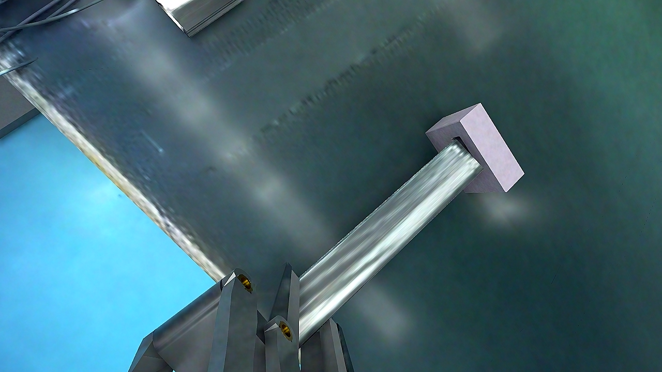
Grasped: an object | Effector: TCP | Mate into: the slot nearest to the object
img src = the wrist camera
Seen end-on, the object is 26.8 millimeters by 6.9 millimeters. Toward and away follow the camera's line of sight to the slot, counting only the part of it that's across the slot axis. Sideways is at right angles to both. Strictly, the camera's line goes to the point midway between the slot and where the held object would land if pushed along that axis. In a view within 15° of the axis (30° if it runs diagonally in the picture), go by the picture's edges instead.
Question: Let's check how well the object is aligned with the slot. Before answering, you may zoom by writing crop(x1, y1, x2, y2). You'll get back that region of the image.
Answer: crop(360, 120, 530, 290)
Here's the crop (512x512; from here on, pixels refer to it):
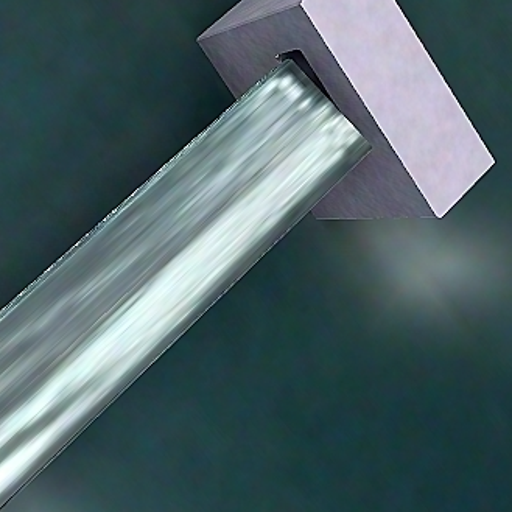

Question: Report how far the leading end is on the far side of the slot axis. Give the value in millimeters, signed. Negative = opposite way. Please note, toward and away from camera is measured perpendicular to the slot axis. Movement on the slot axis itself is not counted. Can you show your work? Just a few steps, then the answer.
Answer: Leading end at (322, 107), slot at (319, 102)
Gap along the axis ≈ 3.1 mm
Pushed straight in, it lands at (331, 99)
Its miss has a component of 9.8 px towards the camera
Scale that way ≈ 2.93 px/mm
Offset = 9.8 / 2.93 = 3.3 mm
=> -3.3

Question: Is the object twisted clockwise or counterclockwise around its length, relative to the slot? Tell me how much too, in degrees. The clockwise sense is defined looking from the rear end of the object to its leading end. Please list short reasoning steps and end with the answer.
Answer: Across its leading end, its midline runs from (280, 63) to (363, 153)
Matched to the slot, that would run from (290, 58) to (353, 156)
So it's rolled about 14° counterclockwise
=> Counterclockwise, 14°

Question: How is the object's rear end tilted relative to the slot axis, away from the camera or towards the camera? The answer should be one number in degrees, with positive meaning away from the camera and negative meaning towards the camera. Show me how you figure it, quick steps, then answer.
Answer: If it were straight, the object would be seen about 53° from end-on
It's seen about 52° from end-on
Its rear end leans 53 - 52 = 1° towards the camera, so its leading end points away from the camera
=> -1

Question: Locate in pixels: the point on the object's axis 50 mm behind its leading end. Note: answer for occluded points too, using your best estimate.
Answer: (171, 248)

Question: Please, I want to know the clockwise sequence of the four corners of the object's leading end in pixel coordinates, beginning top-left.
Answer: (272, 69), (289, 57), (374, 148), (353, 157)

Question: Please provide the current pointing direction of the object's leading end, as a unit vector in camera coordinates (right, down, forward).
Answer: [0.75, -0.61, 0.25]

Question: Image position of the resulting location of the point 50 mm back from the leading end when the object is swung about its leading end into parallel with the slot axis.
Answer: (169, 248)
